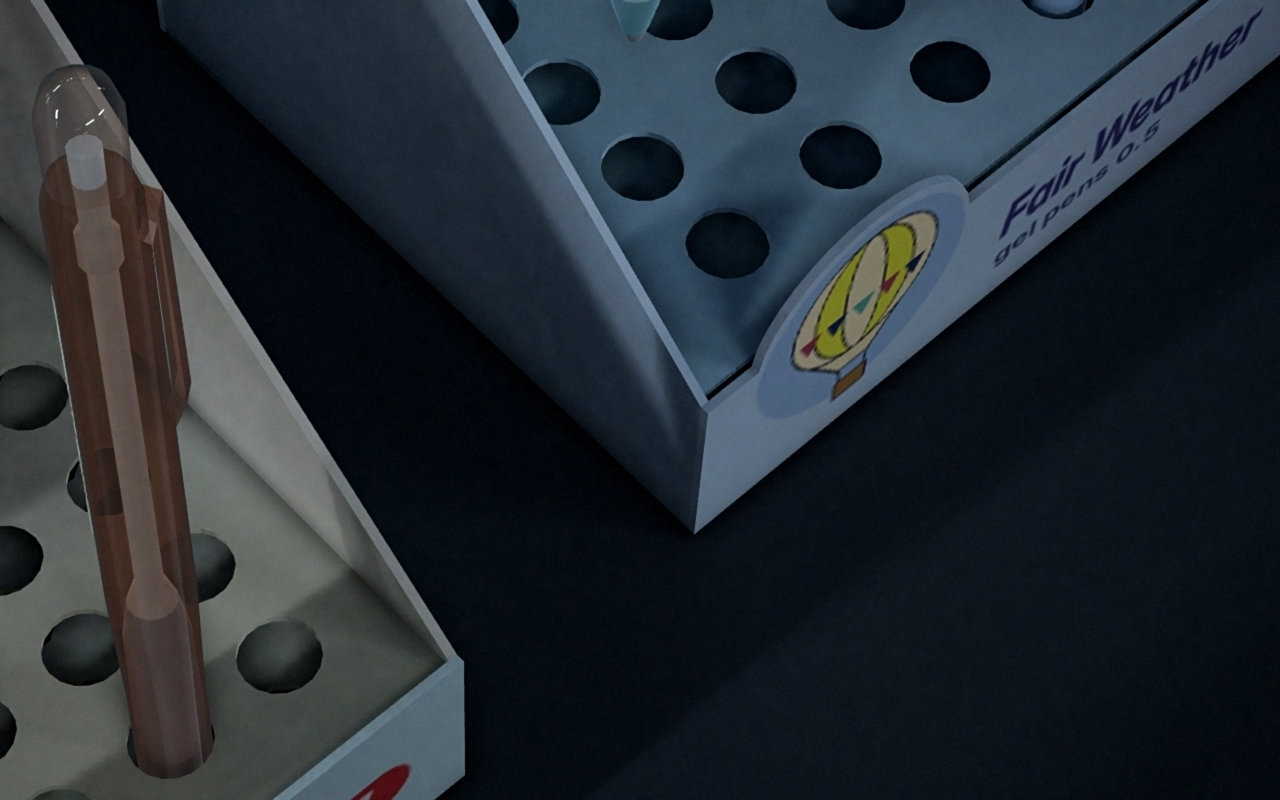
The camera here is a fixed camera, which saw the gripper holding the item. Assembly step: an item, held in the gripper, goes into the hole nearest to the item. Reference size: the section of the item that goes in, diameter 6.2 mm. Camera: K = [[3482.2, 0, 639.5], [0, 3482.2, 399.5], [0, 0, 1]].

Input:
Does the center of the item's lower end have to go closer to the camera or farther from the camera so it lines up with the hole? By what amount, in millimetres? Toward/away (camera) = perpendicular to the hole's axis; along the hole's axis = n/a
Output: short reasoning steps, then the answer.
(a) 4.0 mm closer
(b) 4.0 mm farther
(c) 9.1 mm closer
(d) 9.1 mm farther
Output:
Lower end at (634, 35), hole at (642, 166)
Gap along the axis ≈ 25.4 mm
Pushed straight in, it lands at (629, 141)
Its miss has a component of 24.1 px farther from the camera
Scale that way ≈ 5.96 px/mm
Offset = 24.1 / 5.96 = 4.0 mm
Answer: a
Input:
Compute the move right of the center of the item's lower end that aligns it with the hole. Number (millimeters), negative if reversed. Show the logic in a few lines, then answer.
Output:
Lower end at (634, 35), hole at (642, 166)
Gap along the axis ≈ 25.4 mm
Pushed straight in, it lands at (629, 141)
Its miss has a component of 14.1 px left
Scale that way ≈ 7.16 px/mm
Offset = 14.1 / 7.16 = 2.0 mm
Answer: 2.0
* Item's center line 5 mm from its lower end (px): (634, 13)
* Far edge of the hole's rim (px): (644, 131)
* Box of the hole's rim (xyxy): [600, 131, 684, 201]
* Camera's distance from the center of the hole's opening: 48.6 cm
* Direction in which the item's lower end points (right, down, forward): [-0.01, 0.50, 0.87]
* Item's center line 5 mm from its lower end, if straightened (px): (635, 13)
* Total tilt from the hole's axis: 1 deg
